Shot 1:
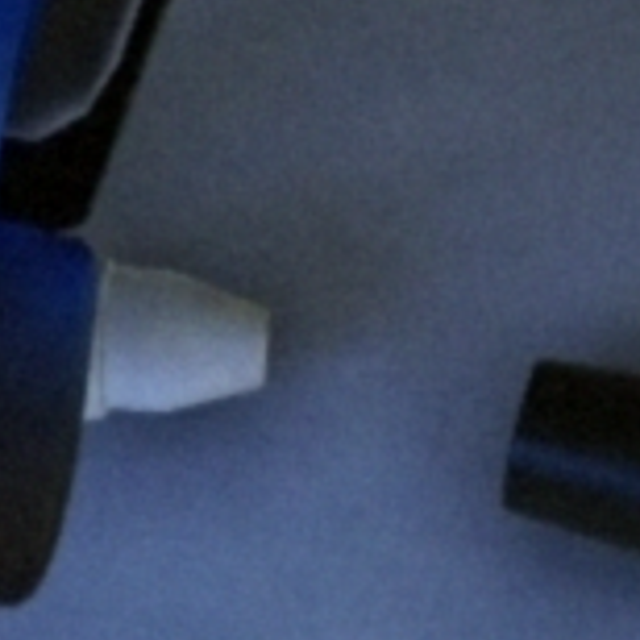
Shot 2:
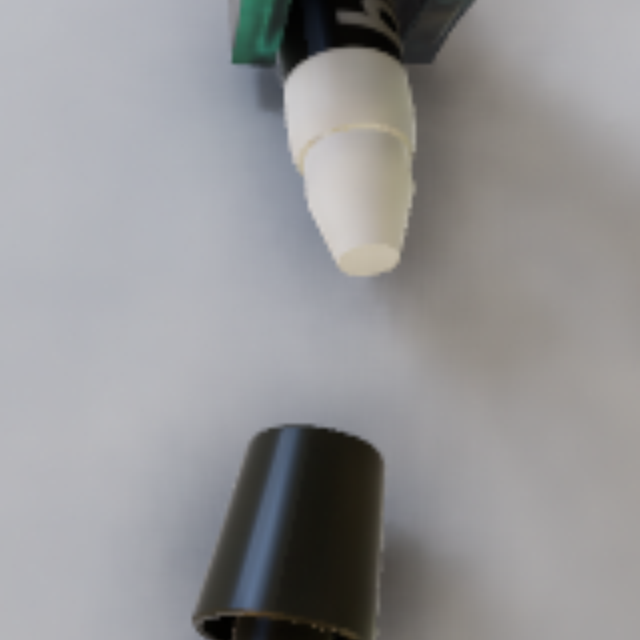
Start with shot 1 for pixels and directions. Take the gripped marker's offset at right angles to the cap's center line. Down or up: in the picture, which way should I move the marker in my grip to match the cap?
down
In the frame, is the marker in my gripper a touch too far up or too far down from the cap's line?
up
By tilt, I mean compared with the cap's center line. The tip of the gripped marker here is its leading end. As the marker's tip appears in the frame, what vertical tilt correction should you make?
Tip tilted down
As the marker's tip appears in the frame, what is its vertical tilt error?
Tip tilted up
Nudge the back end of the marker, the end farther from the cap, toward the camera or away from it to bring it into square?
Away from it
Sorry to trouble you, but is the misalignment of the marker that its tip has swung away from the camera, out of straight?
Yes
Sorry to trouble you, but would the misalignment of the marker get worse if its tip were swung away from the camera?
Yes
